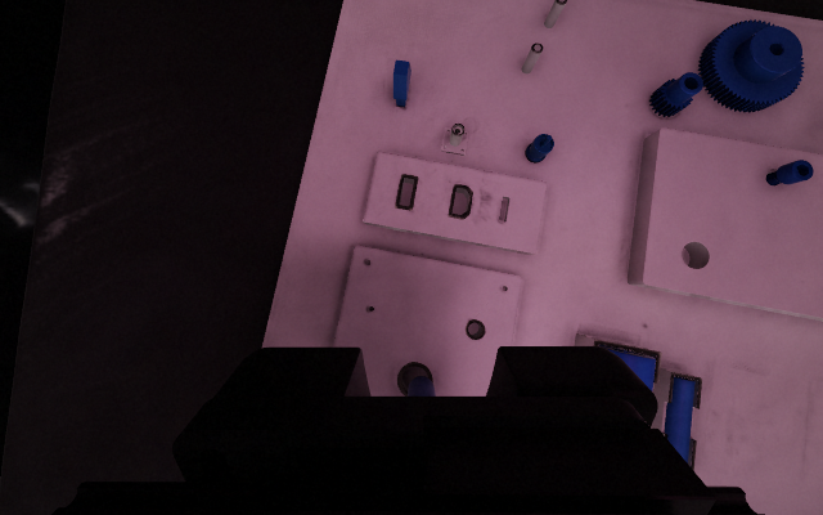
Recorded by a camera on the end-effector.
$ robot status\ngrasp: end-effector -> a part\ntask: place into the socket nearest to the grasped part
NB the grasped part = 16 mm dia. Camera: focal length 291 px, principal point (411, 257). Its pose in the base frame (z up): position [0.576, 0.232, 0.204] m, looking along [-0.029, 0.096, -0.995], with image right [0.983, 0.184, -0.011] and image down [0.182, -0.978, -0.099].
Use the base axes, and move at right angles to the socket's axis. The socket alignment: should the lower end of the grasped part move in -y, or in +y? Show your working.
Move right ≈ -3.7 mm, along [0.98, 0.22, 0.00]
Move away from the camera ≈ -4.0 mm, along [0.22, -0.98, 0.00]
y: -3.7 × 0.22 + -4.0 × -0.98 = 3.1 mm
=> +y
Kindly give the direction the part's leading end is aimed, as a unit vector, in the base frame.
[0.01, 0.00, -1.00]
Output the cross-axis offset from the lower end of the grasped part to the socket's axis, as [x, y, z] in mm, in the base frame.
[-4.5, 3.1, 0.0]
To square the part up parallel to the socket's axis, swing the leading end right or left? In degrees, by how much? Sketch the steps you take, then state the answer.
Leading end at (421, 389)
10 mm back along its center line: (421, 395)
If it were straight, that would be at (421, 395)
The difference has a component of 0.1 px left
At about 1.74 px/mm, that's 0.1 / 1.74 = 0.1 mm
Its tail end leans asin(0.1 / 10) = 1° that way, so its leading end points right
=> left, 1°
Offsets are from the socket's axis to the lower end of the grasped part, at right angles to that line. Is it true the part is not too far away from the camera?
No
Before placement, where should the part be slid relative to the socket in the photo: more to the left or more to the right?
It should be slid more to the left.
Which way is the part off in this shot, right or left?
It's off to the right.
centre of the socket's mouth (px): (415, 380)
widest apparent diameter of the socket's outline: 28 px
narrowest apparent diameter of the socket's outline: 27 px
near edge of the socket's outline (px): (414, 366)
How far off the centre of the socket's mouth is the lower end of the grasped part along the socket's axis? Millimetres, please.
Hard to tell from this far: roughly 0 to 13 mm. A closer look would settle it.
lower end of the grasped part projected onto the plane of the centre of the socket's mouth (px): (421, 386)
